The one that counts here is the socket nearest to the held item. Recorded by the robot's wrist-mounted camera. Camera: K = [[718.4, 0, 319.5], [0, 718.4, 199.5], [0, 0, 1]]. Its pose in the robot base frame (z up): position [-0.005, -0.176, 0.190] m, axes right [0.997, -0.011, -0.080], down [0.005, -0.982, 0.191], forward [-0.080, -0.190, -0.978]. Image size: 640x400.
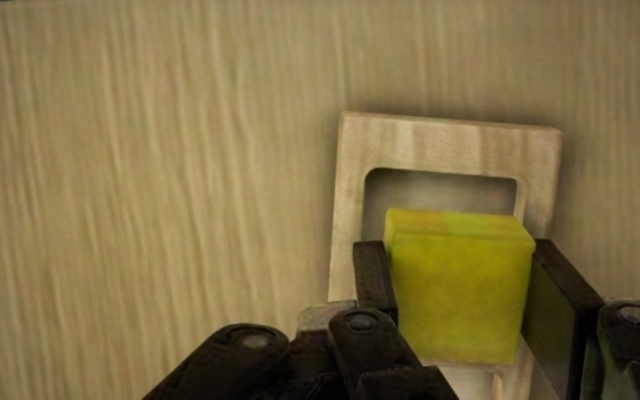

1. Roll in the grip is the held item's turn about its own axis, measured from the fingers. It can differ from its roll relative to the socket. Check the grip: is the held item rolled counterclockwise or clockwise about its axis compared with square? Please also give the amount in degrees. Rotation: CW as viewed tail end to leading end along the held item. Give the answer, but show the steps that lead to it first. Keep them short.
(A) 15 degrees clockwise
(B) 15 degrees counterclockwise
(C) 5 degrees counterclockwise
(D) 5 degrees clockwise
Across its leading end, its midline runs from (379, 265) to (506, 273)
Square in the fingers, that would run from (379, 271) to (507, 268)
So it's rolled about 5° clockwise
=> D
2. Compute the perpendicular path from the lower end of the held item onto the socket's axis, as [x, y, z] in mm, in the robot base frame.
[-0.9, 3.9, 0.0]
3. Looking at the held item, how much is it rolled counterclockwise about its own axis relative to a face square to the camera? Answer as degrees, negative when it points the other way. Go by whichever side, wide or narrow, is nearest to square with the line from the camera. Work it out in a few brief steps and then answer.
Across its leading end, its midline runs from (379, 265) to (506, 273)
Square to the camera, that would run from (384, 293) to (504, 245)
So it's rolled about 28° clockwise
=> -28
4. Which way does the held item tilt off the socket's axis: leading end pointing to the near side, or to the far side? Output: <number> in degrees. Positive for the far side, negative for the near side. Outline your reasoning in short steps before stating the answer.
Leading end at (443, 269)
10 mm back along its center line: (451, 287)
If it were straight, that would be at (447, 282)
The difference has a component of 6.3 px to the far side
At about 4.16 px/mm, that's 6.3 / 4.16 = 1.5 mm
Its tail end leans asin(1.5 / 10) = 9° that way, so its leading end points to the near side
=> -9
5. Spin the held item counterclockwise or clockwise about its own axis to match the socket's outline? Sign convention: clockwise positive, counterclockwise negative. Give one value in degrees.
0
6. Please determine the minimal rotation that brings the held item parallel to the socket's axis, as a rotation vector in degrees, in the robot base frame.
[-8, -5, 0]
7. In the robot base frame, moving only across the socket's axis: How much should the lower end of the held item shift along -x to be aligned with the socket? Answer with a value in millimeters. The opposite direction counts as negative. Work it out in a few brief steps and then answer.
Move right ≈ 0.3 mm, along [0.95, 0.31, 0.00]
Move to the far side ≈ -4.0 mm, along [0.31, -0.95, 0.00]
x: 0.3 × 0.95 + -4.0 × 0.31 = -1.0 mm
=> 1.0
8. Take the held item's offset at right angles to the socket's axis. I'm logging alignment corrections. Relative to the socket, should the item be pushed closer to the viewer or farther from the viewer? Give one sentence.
It should be pushed closer to the viewer.
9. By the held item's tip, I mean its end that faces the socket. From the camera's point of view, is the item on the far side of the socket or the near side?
The far side
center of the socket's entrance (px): (438, 248)
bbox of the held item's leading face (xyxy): [373, 206, 516, 329]
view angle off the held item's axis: 26 degrees
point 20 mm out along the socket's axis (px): (445, 271)
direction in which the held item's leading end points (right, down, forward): [-0.01, -0.32, 0.95]
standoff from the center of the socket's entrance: 5.1 mm
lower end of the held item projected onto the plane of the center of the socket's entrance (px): (441, 263)
